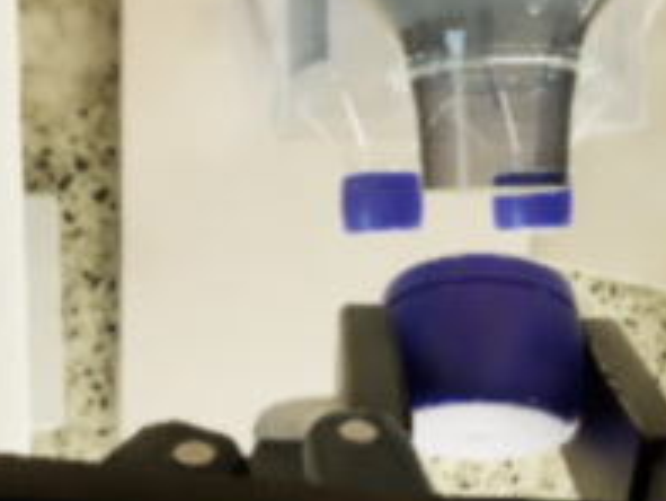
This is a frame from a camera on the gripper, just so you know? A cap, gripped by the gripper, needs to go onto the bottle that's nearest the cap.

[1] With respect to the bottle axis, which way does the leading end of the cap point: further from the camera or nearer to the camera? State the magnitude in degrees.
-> Further, 28°
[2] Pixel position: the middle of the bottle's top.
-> [494, 191]
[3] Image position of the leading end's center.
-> [477, 296]
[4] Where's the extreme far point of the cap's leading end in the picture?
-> [478, 334]
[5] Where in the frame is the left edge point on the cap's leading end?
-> [381, 298]
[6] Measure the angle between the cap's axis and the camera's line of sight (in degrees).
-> 64°
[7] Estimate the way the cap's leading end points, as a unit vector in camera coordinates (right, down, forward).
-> [0.05, -0.89, 0.44]
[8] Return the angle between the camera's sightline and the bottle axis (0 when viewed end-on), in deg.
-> 87°
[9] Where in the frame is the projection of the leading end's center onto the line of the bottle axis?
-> [496, 294]
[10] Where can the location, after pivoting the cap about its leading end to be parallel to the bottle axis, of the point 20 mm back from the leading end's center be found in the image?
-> [479, 426]
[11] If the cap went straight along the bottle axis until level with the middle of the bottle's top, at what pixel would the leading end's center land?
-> [474, 191]
